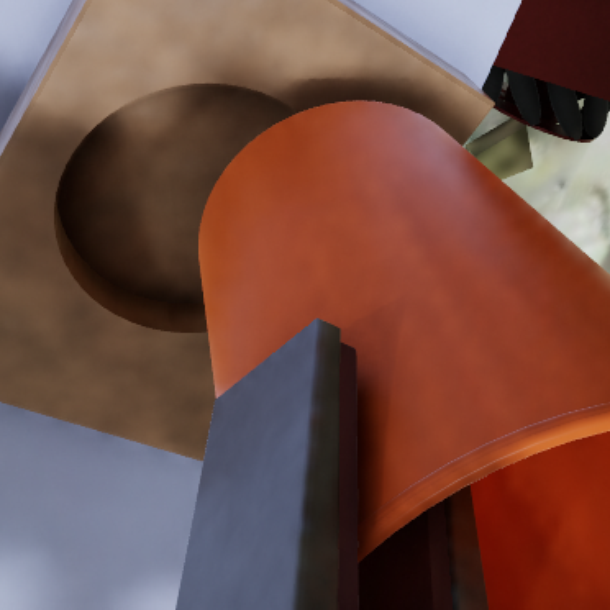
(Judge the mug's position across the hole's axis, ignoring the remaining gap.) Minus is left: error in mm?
29.9 mm
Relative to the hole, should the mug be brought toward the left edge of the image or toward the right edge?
It should be brought toward the left edge.
